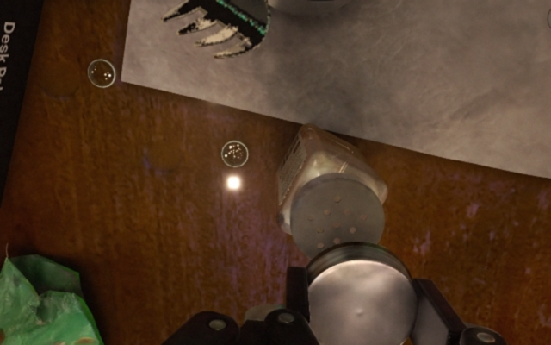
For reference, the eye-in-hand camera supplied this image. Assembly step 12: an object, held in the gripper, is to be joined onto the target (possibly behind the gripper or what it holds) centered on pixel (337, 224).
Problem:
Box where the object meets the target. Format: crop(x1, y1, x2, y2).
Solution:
crop(220, 95, 470, 345)
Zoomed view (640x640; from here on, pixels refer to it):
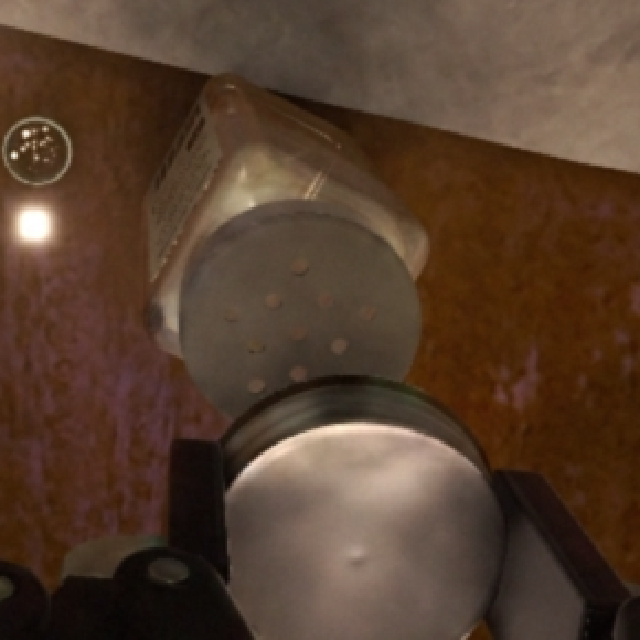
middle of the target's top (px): [301, 330]
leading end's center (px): [344, 505]
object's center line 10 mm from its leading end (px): [354, 545]
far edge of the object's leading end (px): [384, 623]
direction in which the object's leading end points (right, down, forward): [0.03, -0.30, 0.95]
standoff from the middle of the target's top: 24.7 mm
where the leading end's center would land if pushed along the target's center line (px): [319, 427]
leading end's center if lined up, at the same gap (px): [324, 396]
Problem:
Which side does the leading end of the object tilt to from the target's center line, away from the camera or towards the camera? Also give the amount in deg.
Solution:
towards, 1°
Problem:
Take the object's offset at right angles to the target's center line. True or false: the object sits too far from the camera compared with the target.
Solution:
True
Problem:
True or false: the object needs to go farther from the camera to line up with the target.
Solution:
False
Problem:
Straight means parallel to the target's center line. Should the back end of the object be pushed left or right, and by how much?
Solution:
Right, 2°
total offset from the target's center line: 18.2 mm
